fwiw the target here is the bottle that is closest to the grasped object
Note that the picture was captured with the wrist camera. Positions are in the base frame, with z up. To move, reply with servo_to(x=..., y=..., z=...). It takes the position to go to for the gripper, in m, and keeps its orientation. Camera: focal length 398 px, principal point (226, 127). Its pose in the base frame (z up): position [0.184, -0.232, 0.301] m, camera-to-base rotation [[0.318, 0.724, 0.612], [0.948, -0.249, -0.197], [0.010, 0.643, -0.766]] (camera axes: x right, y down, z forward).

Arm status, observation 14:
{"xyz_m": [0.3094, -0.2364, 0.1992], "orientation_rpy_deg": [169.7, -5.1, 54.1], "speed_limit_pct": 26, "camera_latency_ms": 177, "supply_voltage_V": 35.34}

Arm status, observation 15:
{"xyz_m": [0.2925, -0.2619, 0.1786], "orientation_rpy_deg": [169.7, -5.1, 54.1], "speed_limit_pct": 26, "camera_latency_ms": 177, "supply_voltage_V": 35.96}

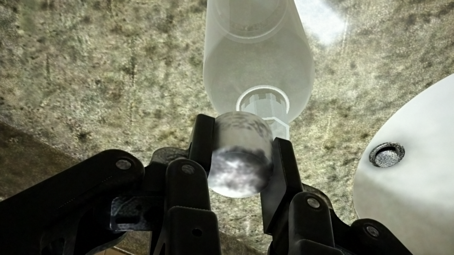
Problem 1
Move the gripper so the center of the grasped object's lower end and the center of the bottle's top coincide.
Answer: servo_to(x=0.3089, y=-0.2530, z=0.1622)
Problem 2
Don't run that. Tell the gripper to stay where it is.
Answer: servo_to(x=0.2925, y=-0.2619, z=0.1786)
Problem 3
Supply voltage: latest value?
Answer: 35.96 V
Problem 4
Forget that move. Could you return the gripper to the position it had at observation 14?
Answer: servo_to(x=0.3094, y=-0.2364, z=0.1992)
